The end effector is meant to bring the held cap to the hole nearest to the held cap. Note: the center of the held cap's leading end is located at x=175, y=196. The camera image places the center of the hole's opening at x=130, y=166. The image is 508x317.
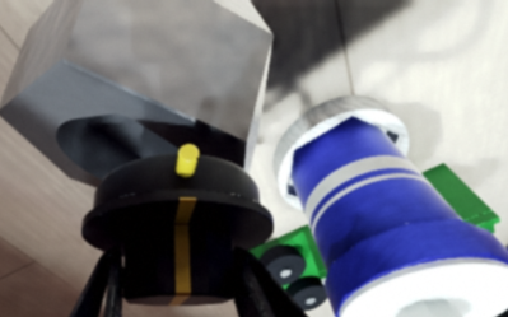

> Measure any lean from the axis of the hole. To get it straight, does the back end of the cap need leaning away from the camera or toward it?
Away from the camera
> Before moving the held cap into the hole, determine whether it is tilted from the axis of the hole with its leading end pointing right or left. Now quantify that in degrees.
Left, 15°
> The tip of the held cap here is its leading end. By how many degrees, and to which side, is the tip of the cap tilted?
15° to the left
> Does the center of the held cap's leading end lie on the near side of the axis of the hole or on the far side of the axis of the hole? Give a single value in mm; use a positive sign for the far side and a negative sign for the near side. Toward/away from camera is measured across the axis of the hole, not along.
-29.2
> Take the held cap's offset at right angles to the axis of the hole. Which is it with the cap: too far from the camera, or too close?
Too close to the camera, 29.2 mm.
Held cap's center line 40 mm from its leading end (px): x=177, y=286
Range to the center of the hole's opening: 16.8 cm
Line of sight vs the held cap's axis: 65°
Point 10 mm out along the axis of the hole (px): x=125, y=183
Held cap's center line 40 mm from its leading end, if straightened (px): x=150, y=284
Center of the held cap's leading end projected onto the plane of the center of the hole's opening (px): x=186, y=157
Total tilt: 17°
